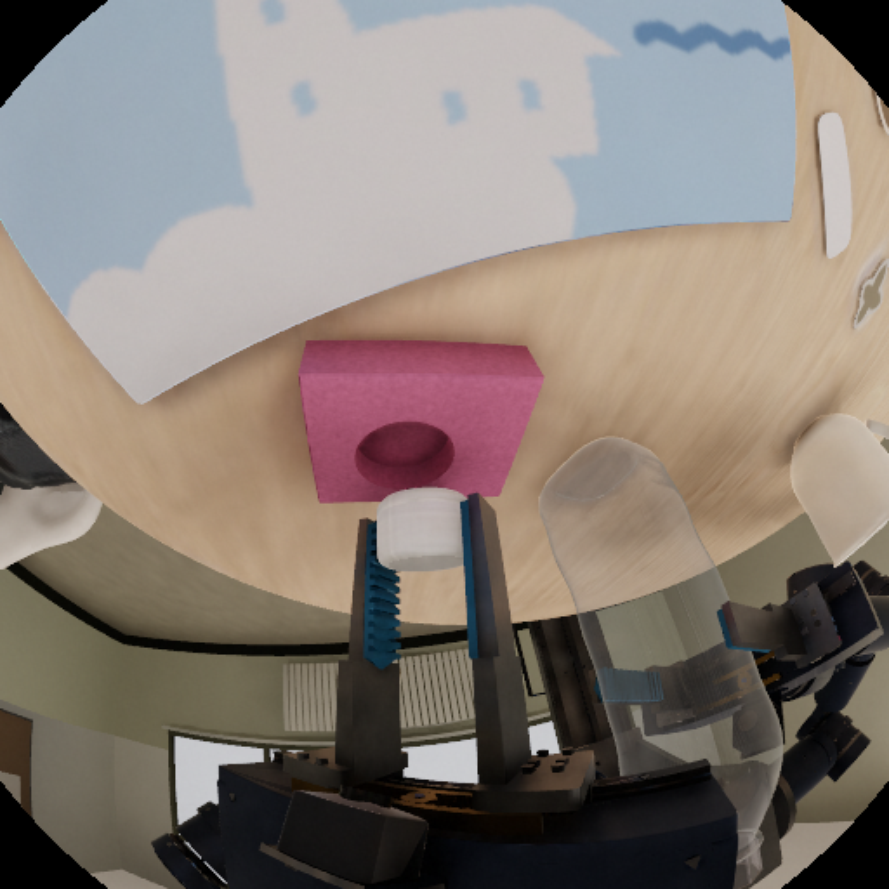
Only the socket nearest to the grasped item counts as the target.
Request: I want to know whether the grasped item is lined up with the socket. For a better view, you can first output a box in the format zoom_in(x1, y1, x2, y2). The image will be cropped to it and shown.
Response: zoom_in(250, 340, 520, 610)
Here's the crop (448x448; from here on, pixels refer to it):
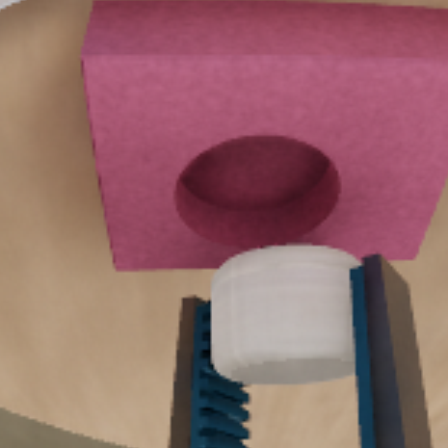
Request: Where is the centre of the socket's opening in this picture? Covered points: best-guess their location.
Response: (258, 196)
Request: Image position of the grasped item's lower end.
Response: (289, 271)
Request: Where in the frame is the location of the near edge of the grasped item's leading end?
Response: (284, 242)
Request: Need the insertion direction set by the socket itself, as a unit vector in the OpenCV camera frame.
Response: [-0.15, -0.72, 0.68]
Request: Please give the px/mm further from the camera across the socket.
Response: 3.2
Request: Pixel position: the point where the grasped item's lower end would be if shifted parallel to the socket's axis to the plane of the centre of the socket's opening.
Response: (282, 225)
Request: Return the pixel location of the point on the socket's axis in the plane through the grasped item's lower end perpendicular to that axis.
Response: (263, 243)
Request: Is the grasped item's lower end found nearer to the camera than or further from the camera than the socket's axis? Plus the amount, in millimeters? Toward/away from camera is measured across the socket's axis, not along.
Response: Further, 10.5 mm
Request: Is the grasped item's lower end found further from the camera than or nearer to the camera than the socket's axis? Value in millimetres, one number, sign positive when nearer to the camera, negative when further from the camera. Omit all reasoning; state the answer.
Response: -10.5
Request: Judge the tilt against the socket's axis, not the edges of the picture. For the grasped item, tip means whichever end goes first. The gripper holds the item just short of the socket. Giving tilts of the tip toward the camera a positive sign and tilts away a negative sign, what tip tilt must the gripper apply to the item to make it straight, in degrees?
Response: -15°
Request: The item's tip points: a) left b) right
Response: b
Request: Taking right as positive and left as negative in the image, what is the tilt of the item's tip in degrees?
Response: 5°
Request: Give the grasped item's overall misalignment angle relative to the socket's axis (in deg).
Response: 15 degrees
